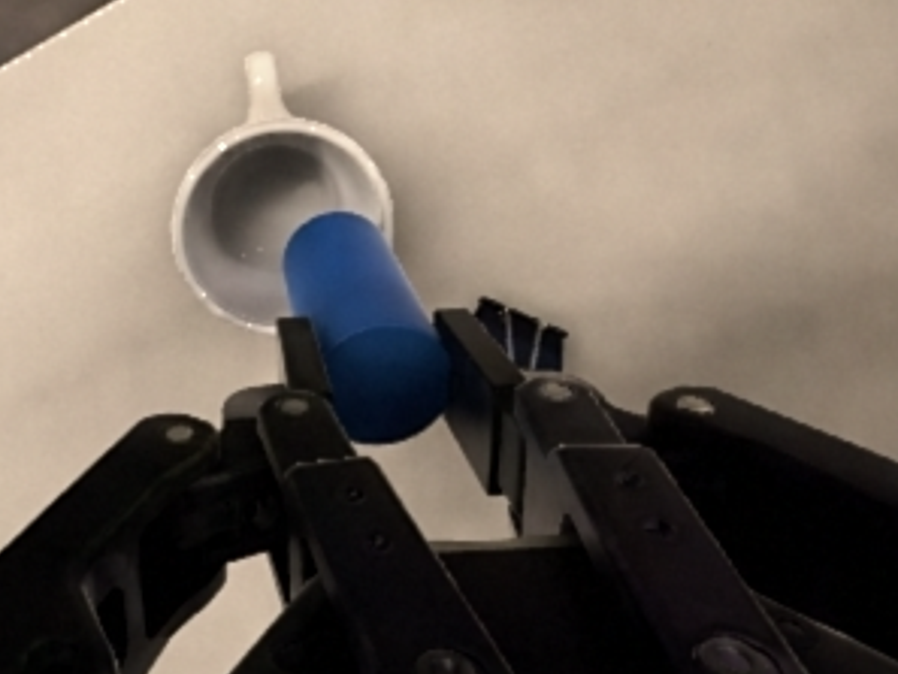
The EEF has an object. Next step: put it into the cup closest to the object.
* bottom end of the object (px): (335, 260)
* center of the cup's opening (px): (284, 233)
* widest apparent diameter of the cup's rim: 202 px
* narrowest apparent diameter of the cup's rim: 193 px
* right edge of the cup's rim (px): (385, 233)
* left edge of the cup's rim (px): (183, 233)
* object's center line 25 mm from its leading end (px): (351, 304)

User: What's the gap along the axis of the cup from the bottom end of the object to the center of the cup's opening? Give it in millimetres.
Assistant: Unclear when looking along the axis: about 0 to 15 mm. A look from the side would settle it.
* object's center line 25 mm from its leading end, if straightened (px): (351, 286)
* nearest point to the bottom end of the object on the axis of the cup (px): (286, 239)

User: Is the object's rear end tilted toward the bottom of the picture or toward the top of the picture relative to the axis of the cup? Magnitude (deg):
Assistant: down, 10.6°

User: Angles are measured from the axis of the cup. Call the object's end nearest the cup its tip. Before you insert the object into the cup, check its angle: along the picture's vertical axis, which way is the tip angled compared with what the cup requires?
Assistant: Up

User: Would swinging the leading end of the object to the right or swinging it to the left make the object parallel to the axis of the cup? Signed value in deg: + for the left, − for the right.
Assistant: -0.9

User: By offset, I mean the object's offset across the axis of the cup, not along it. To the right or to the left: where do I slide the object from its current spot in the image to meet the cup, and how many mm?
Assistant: To the left, 13 mm

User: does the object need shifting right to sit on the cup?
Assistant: no

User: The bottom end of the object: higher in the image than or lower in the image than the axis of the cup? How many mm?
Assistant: lower, 6 mm

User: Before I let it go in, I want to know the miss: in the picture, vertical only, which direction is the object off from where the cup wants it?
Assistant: Down
